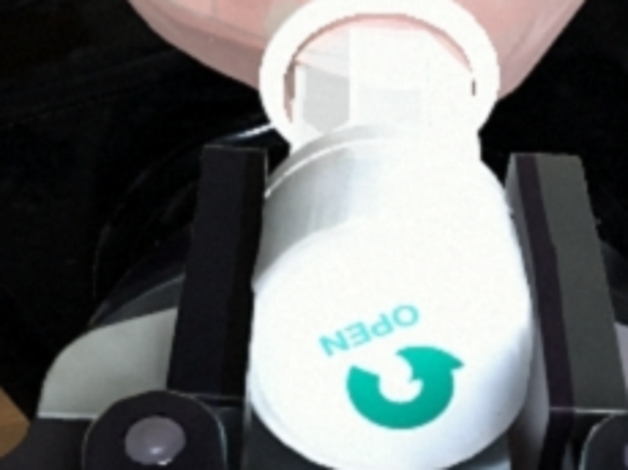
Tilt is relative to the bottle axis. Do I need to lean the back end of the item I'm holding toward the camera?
No.
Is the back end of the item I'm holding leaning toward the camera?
Yes.
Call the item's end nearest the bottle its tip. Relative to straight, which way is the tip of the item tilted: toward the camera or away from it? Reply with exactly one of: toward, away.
away
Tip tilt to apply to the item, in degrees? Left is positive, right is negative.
-2°
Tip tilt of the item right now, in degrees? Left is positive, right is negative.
+2°
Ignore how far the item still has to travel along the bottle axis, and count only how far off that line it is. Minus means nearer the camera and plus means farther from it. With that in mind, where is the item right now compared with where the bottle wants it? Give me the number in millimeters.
-5.4 mm
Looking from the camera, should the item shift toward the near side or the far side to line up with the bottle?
Far side
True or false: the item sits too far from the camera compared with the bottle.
False
